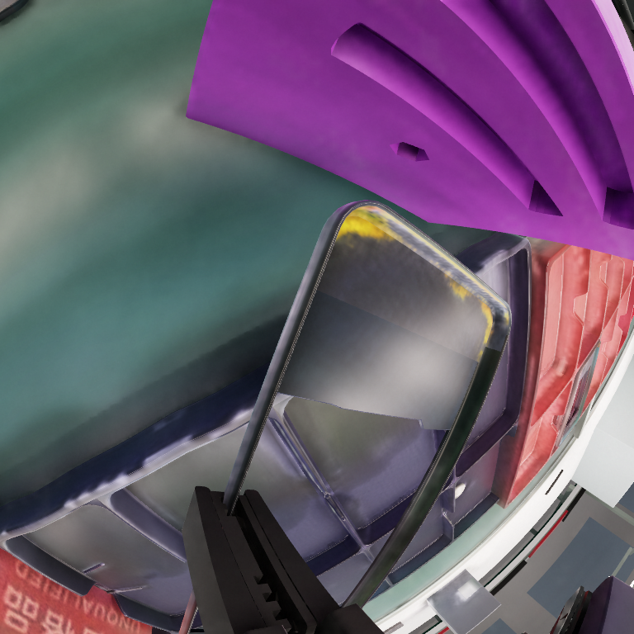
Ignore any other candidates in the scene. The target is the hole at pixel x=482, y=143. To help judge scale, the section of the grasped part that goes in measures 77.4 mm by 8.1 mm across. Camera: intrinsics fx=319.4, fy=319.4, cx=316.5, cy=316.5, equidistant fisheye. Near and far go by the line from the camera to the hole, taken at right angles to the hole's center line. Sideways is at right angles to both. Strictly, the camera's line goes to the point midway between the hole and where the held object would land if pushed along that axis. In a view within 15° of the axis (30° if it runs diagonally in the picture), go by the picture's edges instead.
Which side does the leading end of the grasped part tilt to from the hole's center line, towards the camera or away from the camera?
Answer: Away

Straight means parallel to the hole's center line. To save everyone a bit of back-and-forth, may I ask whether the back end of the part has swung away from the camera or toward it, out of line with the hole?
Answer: Toward

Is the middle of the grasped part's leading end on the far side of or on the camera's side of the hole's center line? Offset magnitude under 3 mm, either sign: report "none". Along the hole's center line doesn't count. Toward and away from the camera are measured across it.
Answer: Far side

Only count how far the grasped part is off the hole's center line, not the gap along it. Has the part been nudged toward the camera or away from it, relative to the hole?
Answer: Away from it

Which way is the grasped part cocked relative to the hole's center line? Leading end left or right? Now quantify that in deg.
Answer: 1 deg left

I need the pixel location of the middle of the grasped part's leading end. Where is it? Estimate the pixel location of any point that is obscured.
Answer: (452, 261)

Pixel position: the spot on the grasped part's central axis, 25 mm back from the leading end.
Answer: (422, 349)

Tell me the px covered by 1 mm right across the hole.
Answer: 4.2

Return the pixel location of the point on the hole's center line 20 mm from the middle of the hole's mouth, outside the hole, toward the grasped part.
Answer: (463, 218)

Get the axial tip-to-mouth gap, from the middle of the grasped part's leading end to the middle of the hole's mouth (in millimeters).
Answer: 28.3

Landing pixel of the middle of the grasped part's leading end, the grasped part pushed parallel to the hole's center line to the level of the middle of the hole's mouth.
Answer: (478, 169)

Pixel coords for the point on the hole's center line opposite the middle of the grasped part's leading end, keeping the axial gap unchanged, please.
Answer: (453, 252)
